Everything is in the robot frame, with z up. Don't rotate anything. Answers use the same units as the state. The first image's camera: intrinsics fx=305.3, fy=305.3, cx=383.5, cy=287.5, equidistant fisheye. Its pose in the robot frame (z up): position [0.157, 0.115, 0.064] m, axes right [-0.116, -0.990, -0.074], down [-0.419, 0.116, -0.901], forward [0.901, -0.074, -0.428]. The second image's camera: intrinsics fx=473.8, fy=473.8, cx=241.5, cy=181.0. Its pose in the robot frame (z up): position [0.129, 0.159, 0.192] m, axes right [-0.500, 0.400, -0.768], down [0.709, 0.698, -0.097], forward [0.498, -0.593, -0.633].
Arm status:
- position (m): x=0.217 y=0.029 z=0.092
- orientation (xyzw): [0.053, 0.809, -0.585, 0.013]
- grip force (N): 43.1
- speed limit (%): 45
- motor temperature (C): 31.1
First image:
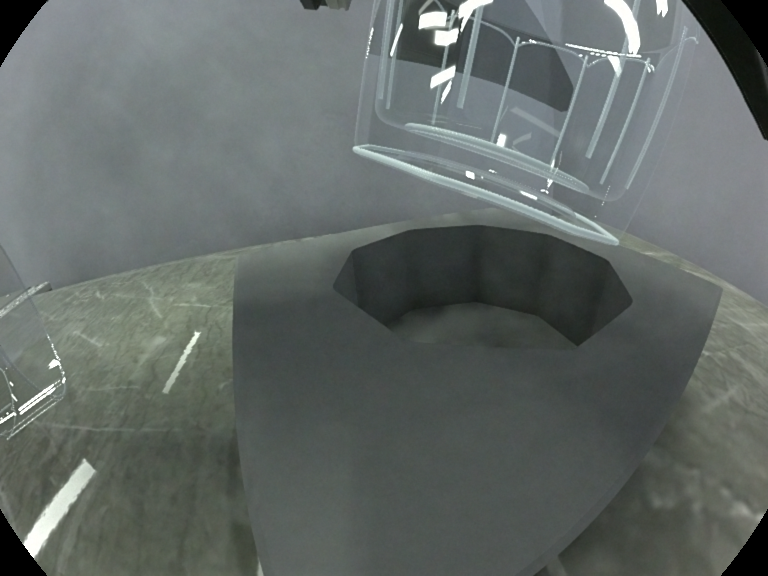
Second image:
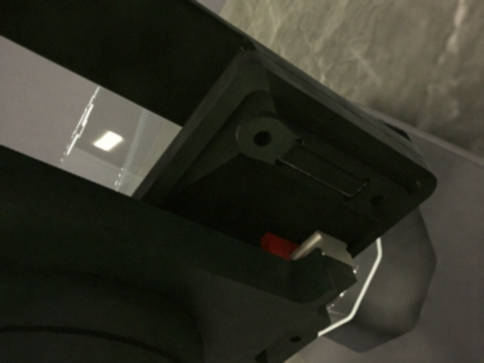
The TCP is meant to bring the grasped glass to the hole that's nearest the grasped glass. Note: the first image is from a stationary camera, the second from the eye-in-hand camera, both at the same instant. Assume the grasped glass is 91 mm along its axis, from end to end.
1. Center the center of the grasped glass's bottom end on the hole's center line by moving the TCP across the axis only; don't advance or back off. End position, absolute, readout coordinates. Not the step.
x=0.217 y=0.030 z=0.092
